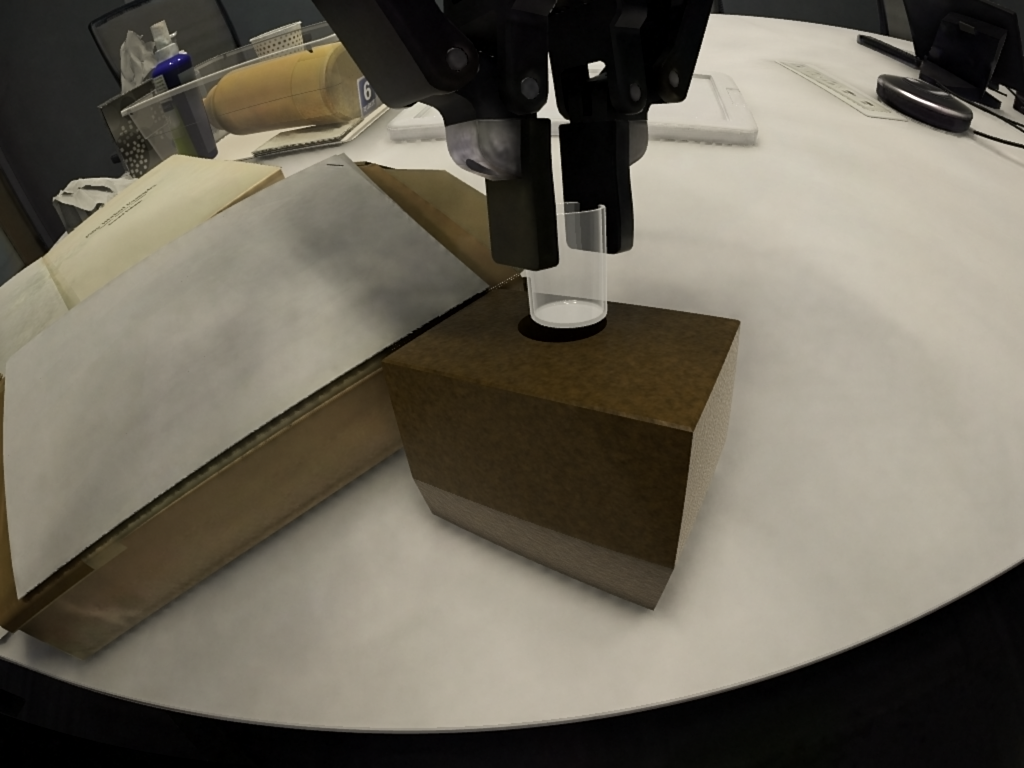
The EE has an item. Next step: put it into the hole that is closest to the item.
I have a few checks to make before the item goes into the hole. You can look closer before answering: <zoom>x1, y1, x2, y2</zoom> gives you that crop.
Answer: <zoom>460, 150, 700, 390</zoom>
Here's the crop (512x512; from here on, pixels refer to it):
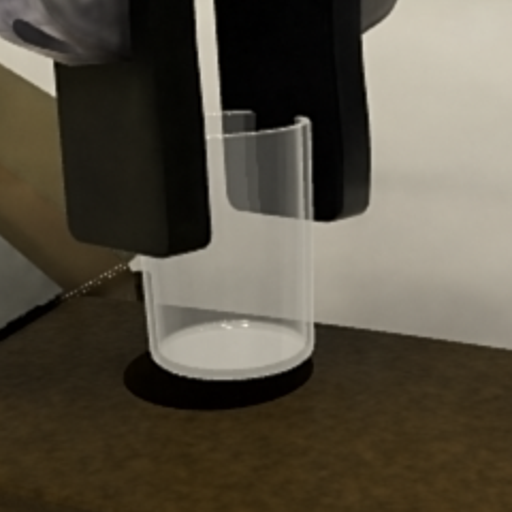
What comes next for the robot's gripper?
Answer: Tilt the item's tail end 3° nearer to the camera, pivoting on its leading end. Move the item 2.1 mm to the left and 1.3 mm nearer to the camera. Then push it straight in.
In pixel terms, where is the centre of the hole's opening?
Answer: (218, 368)
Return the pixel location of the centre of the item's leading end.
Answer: (232, 352)
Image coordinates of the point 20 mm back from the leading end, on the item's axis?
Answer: (224, 207)
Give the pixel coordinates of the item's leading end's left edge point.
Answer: (151, 356)
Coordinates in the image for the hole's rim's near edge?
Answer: (220, 410)
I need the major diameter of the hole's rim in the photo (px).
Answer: 191
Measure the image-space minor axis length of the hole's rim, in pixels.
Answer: 76
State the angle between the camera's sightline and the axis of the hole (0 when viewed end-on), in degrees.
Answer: 67
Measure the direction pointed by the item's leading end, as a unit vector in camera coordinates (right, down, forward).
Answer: [0.09, 0.89, 0.45]
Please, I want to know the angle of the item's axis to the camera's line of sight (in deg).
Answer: 70
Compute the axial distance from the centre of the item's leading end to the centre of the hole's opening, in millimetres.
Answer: 1.7
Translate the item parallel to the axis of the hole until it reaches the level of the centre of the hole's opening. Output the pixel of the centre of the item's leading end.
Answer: (233, 364)
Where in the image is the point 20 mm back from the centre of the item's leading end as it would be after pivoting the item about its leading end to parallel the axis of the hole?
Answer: (221, 209)
